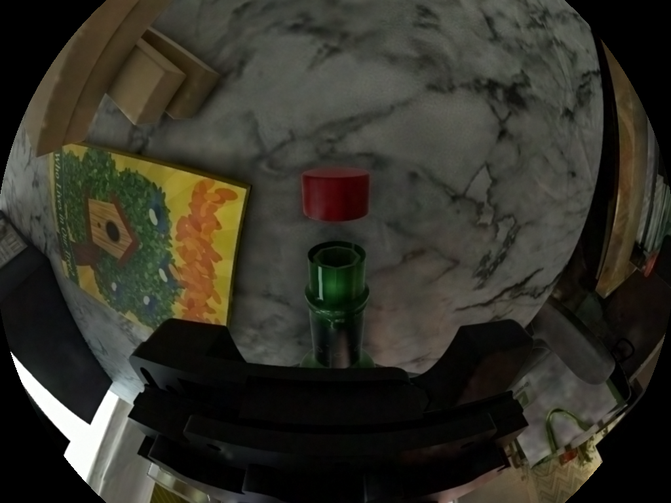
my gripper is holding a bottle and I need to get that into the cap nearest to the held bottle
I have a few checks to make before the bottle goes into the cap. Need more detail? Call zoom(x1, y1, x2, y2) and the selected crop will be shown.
zoom(210, 150, 430, 370)
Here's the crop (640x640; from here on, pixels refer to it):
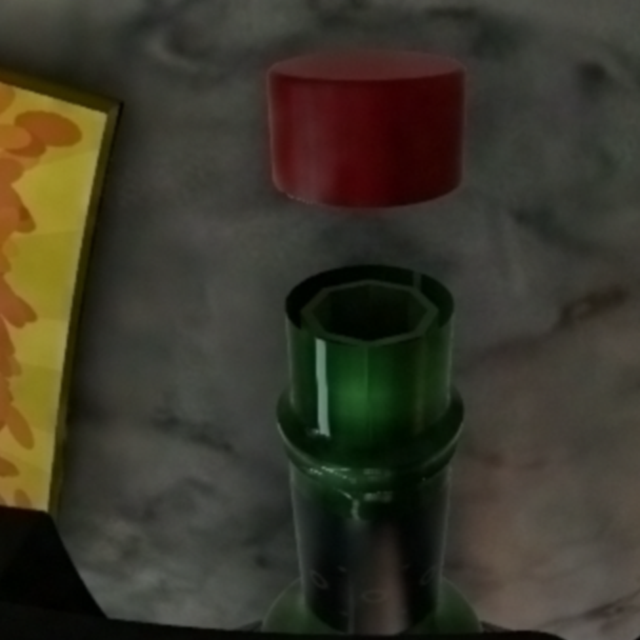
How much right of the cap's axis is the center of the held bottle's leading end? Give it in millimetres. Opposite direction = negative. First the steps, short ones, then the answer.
Leading end at (369, 301), cap at (368, 174)
Gap along the axis ≈ 17.0 mm
Pushed straight in, it lands at (367, 178)
Its miss has a component of 0.5 px left
Scale that way ≈ 8.22 px/mm
Offset = 0.5 / 8.22 = 0.1 mm
Answer: -0.1
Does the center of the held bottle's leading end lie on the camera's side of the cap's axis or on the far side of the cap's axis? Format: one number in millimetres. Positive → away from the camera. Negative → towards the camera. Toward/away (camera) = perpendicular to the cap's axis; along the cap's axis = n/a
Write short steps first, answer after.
Leading end at (369, 301), cap at (368, 174)
Gap along the axis ≈ 17.0 mm
Pushed straight in, it lands at (367, 178)
Its miss has a component of 4.2 px towards the camera
Scale that way ≈ 2.63 px/mm
Offset = 4.2 / 2.63 = 1.6 mm
Answer: -1.6
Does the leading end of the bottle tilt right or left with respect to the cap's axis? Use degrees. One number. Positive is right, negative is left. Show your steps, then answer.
Leading end at (369, 301)
50 mm back along its center line: (371, 553)
If it were straight, that would be at (372, 550)
The difference has a component of 1.2 px left
At about 5.73 px/mm, that's 1.2 / 5.73 = 0.2 mm
Its back end leans asin(0.2 / 50) = 0° that way
Answer: 0
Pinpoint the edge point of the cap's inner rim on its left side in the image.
(276, 176)
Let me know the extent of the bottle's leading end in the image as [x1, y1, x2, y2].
[285, 264, 454, 346]
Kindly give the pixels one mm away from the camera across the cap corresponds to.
2.6
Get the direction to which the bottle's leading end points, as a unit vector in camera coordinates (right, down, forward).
[-0.01, -0.88, -0.47]
